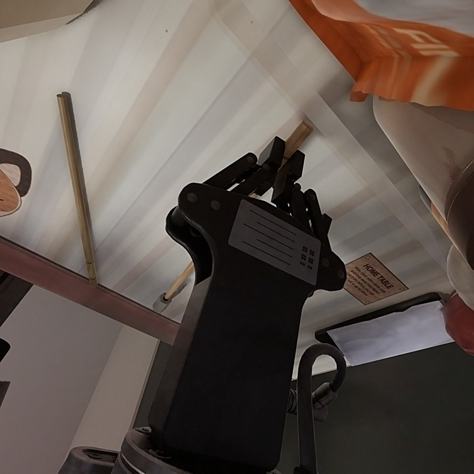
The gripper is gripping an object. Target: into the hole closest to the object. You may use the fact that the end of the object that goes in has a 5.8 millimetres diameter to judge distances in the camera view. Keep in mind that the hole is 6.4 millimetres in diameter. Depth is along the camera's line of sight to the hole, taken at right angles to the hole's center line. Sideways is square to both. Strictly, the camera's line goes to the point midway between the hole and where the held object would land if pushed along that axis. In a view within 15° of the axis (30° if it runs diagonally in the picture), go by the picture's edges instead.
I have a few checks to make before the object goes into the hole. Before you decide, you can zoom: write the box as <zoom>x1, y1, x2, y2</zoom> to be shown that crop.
<zoom>120, 240, 220, 340</zoom>
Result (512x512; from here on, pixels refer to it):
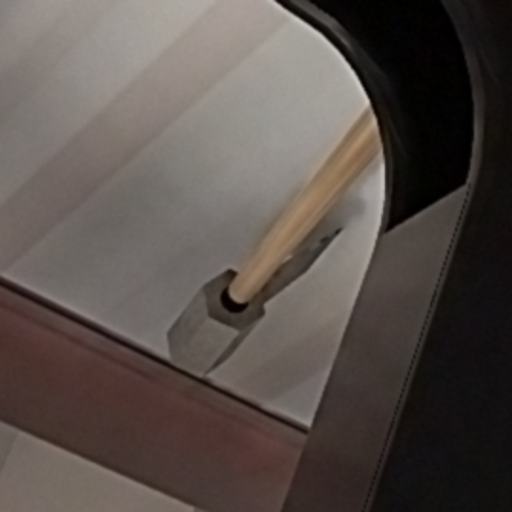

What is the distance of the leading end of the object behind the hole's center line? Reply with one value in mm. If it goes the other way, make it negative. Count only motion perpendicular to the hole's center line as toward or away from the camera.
+2

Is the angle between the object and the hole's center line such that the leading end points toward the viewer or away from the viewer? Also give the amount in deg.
away, 4°

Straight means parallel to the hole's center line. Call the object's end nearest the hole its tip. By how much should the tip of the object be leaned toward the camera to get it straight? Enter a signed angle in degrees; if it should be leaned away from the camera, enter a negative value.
4°
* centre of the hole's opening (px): x=234, y=299
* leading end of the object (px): x=240, y=291
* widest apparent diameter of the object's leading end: 26 px
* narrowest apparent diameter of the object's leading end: 23 px
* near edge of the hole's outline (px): x=226, y=309
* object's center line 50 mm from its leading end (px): x=320, y=193
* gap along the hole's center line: 1 mm
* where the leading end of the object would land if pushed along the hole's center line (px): x=238, y=294
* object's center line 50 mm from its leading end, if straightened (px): x=328, y=181
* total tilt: 4°
